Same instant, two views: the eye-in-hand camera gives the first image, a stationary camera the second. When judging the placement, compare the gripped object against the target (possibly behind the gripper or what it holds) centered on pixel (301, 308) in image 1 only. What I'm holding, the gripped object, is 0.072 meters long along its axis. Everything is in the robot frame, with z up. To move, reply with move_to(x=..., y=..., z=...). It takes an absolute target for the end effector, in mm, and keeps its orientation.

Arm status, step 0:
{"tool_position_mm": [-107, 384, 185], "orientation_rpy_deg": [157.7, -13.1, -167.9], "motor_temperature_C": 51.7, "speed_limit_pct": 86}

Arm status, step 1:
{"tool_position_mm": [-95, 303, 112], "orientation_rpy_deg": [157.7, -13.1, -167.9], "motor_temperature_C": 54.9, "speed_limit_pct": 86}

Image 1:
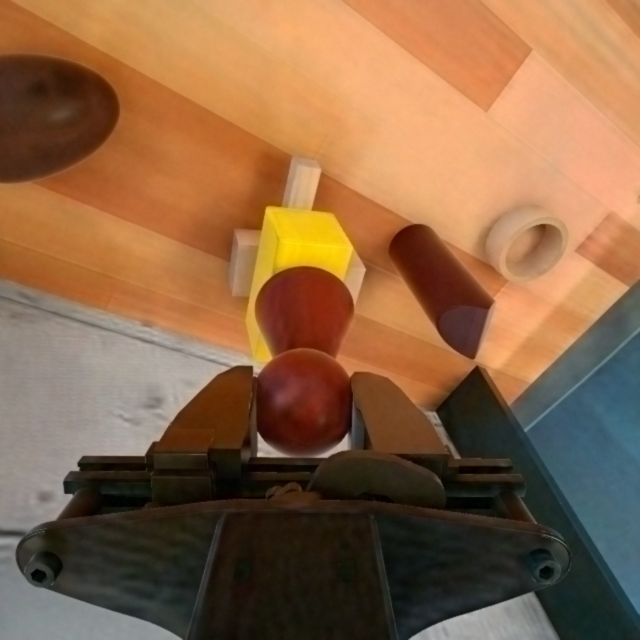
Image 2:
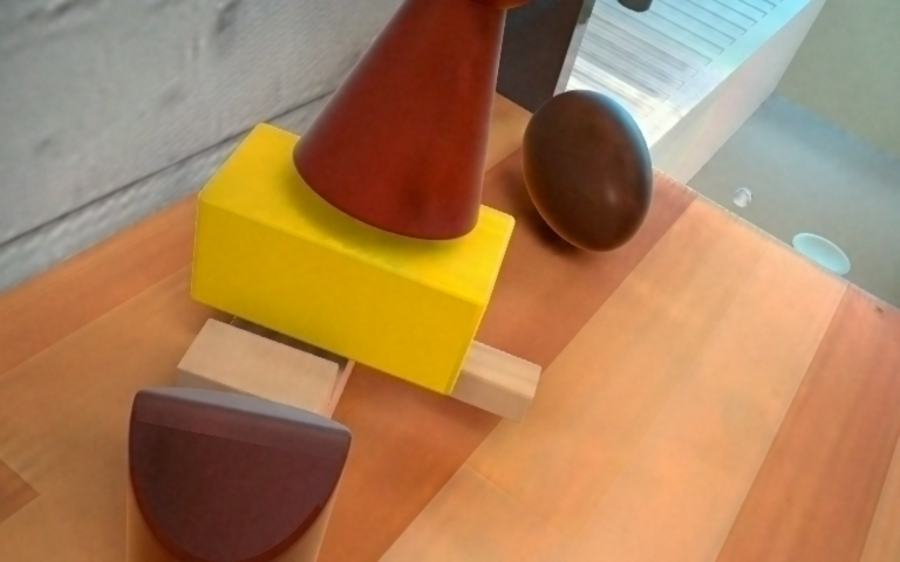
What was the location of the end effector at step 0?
[-107, 384, 185]

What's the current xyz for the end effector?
[-95, 303, 112]

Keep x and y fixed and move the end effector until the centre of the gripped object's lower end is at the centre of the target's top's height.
move_to(x=-95, y=303, z=106)

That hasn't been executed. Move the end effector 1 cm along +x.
move_to(x=-85, y=303, z=112)
